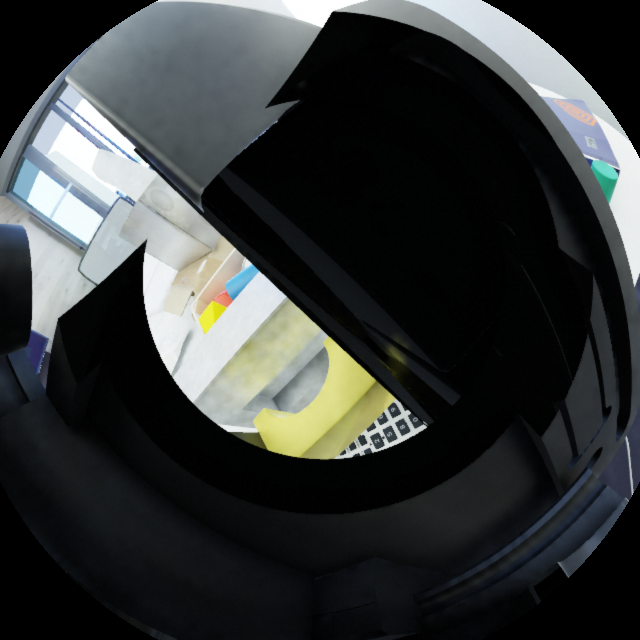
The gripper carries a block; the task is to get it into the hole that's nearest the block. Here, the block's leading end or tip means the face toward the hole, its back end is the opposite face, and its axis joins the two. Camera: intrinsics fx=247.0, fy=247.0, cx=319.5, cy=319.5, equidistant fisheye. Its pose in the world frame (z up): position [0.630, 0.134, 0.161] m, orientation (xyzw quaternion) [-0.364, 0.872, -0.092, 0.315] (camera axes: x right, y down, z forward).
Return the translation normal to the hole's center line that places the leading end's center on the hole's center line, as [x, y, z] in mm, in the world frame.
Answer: [0.0, -0.2, -0.1]
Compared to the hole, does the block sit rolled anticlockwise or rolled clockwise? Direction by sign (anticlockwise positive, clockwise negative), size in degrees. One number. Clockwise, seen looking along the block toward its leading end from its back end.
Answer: 4
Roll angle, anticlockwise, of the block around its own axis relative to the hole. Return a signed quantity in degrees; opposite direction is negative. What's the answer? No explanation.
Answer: 4
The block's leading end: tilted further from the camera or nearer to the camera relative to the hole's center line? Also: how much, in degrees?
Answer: 6 deg further
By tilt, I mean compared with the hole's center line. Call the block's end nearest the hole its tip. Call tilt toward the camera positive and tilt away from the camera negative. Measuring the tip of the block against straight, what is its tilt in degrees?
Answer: -6°
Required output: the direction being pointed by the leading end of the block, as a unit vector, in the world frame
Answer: [0.99, 0.03, -0.10]
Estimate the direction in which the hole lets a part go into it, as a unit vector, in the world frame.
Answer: [1.00, 0.00, 0.00]
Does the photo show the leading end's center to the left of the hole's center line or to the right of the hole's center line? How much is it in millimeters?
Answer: 0.2 mm left
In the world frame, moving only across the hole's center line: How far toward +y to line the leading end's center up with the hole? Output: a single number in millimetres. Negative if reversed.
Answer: -0.2
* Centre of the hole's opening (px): (304, 373)
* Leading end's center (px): (311, 383)
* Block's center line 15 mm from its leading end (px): (328, 406)
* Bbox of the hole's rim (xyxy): [241, 313, 361, 416]
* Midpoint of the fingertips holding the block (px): (318, 401)
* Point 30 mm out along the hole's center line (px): (340, 422)
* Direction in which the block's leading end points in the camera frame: [-0.51, -0.52, 0.69]
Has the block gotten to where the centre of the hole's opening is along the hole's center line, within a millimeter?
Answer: No
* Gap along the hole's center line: 6.5 mm
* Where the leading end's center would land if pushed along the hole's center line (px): (304, 373)
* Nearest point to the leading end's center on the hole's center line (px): (311, 383)
